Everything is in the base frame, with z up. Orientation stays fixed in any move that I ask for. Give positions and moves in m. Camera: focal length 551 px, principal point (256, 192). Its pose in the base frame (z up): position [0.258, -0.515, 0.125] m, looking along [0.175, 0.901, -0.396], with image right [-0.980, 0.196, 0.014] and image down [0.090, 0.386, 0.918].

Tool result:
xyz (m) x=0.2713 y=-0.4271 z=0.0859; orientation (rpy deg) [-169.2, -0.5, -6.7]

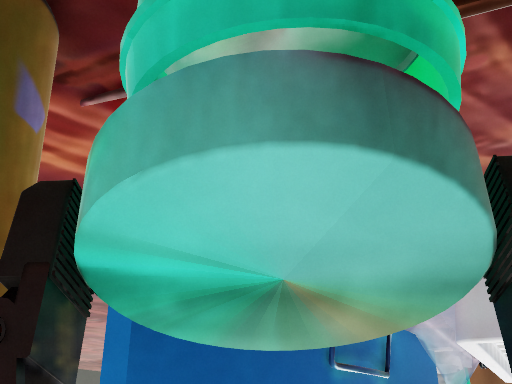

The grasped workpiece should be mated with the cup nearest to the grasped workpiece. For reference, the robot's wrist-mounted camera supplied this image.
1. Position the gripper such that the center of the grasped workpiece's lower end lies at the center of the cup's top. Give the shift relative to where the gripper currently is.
x=-0.0027 y=0.0000 z=-0.0142
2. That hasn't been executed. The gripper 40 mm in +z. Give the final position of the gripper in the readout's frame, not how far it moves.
x=0.2713 y=-0.4271 z=0.1259
